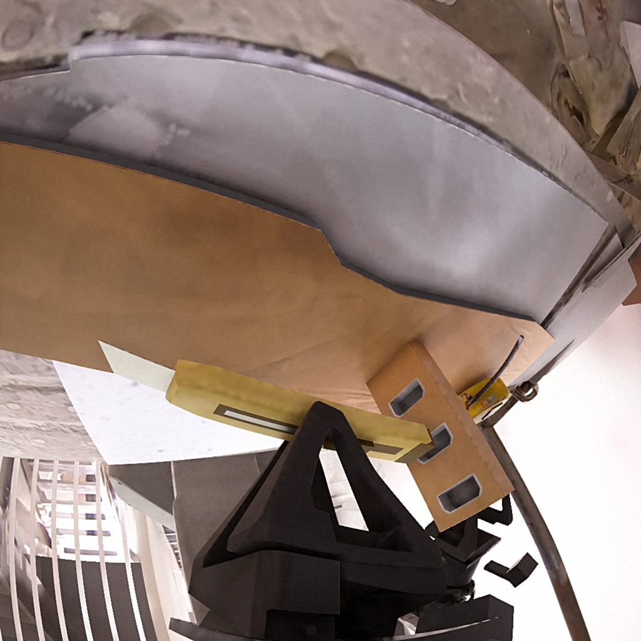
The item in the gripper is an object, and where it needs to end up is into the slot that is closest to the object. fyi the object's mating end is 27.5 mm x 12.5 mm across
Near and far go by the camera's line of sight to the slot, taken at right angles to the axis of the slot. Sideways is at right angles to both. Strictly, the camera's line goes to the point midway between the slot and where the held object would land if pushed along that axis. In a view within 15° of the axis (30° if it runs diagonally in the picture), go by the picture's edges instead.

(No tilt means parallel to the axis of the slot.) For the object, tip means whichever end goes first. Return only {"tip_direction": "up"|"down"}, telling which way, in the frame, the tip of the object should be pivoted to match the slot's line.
{"tip_direction": "up"}

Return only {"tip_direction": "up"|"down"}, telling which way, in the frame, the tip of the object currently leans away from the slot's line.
{"tip_direction": "down"}

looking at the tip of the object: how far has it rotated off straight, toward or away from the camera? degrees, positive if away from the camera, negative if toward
-4°

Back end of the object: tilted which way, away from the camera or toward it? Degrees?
Away from the camera, 4°
